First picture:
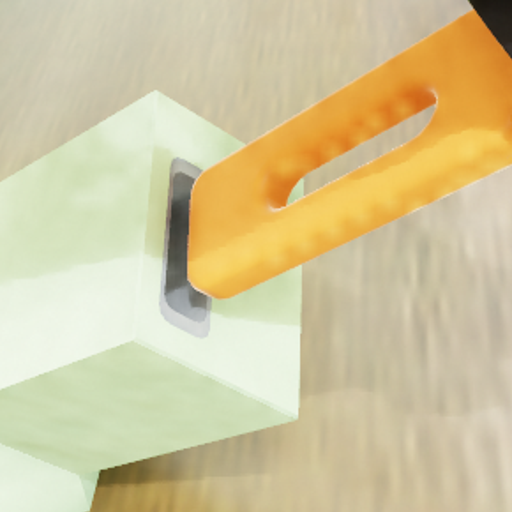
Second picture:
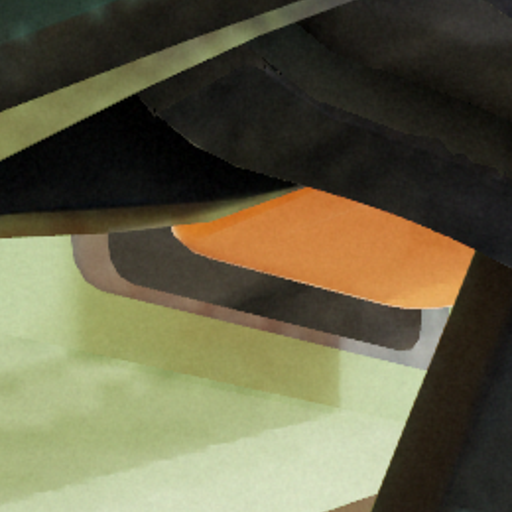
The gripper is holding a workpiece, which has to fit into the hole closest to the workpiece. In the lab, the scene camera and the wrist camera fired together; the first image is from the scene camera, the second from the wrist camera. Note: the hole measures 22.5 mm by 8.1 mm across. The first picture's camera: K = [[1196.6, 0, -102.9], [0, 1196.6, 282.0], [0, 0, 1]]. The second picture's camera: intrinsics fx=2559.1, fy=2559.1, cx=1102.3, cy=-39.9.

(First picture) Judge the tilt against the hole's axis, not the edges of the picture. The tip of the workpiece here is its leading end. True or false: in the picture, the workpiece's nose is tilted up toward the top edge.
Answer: False
